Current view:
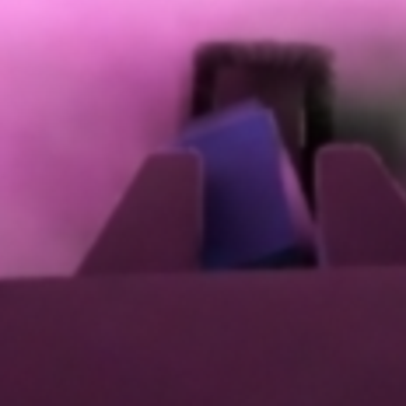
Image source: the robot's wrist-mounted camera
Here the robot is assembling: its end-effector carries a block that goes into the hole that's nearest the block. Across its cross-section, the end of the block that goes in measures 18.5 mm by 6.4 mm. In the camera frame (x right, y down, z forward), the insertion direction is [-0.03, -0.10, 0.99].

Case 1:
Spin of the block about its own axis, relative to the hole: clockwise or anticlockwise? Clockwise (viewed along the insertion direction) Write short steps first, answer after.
Across its leading end, its midline runs from (223, 222) to (296, 196)
Matched to the hole, that would run from (220, 208) to (298, 210)
So it's rolled about 23° anticlockwise
So: Anticlockwise
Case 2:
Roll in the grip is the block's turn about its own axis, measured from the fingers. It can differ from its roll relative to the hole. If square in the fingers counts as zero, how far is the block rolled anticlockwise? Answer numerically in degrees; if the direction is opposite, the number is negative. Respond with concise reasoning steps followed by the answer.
Across its leading end, its midline runs from (223, 222) to (296, 196)
Square in the fingers, that would run from (220, 210) to (298, 208)
So it's rolled about 19° anticlockwise
So: 19
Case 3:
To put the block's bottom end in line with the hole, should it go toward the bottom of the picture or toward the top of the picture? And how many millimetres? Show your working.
Leading end at (259, 209), hole at (256, 183)
Gap along the axis ≈ 1.8 mm
Pushed straight in, it lands at (260, 205)
Its miss has a component of 21.3 px toward the bottom of the picture
Scale that way ≈ 11.8 px/mm
Offset = 21.3 / 11.8 = 1.8 mm
So: Up, 1.8 mm
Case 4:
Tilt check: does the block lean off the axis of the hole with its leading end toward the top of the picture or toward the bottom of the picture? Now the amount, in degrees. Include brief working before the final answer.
Leading end at (259, 209)
10 mm back along its center line: (260, 249)
If it were straight, that would be at (258, 237)
The difference has a component of 12.1 px toward the bottom of the picture
At about 12.58 px/mm, that's 12.1 / 12.58 = 1.0 mm
Its rear end leans asin(1.0 / 10) = 6° that way, so its leading end points toward the top of the picture
So: Up, 6°
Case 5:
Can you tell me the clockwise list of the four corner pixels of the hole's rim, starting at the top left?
(215, 66), (307, 70), (296, 299), (205, 296)
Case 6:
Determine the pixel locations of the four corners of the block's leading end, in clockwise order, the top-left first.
(183, 121), (257, 95), (334, 295), (261, 321)
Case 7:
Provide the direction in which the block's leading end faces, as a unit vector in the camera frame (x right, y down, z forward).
[-0.04, -0.20, 0.98]
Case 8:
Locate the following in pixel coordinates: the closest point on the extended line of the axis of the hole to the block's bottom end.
(256, 188)
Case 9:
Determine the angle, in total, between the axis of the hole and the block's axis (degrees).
6°
